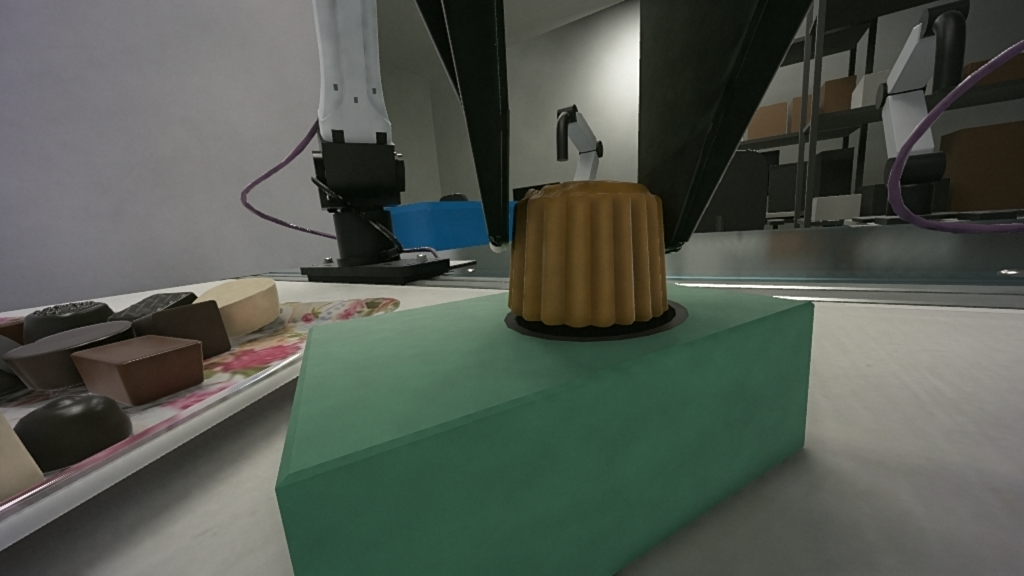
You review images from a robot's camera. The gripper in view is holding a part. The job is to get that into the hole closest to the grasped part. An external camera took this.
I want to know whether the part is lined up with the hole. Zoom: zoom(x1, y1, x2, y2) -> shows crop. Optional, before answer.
zoom(420, 100, 760, 440)
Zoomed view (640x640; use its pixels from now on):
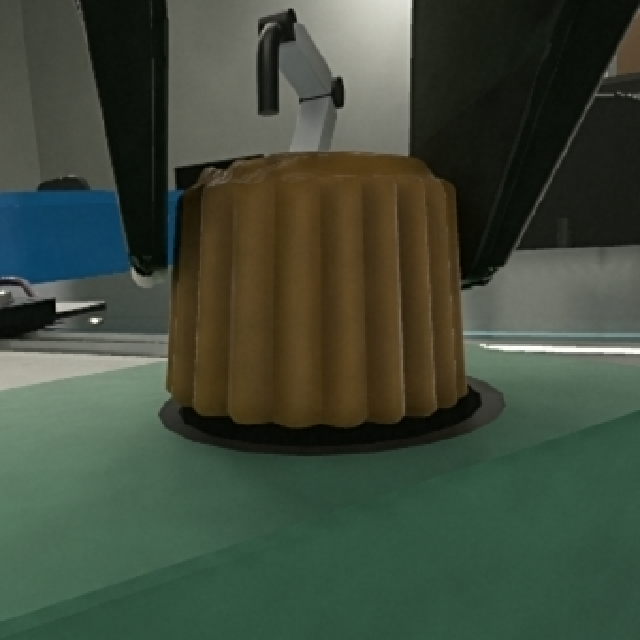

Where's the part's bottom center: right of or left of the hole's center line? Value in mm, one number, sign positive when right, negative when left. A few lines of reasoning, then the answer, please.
Bottom at [311, 386], hole at [324, 398]
Gap along the axis ≈ 1.7 mm
Pushed straight in, it lands at [312, 403]
Its miss has a component of 12.3 px left
Scale that way ≈ 10.1 px/mm
Offset = 12.3 / 10.1 = 1.2 mm
Final answer: -1.2

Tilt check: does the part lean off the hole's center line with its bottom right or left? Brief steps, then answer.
Bottom at [311, 386]
20 mm back along its center line: [313, 180]
If it were straight, that would be at [302, 180]
The difference has a component of 10.7 px right
At about 10.86 px/mm, that's 10.7 / 10.86 = 1.0 mm
Its upper end leans asin(1.0 / 20) = 3° that way, so its bottom points left
Final answer: left

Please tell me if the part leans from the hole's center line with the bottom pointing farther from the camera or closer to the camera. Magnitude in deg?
closer, 1°
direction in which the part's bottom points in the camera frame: [0.03, 0.98, 0.18]
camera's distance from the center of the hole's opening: 7.0 cm
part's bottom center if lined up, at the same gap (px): [323, 382]
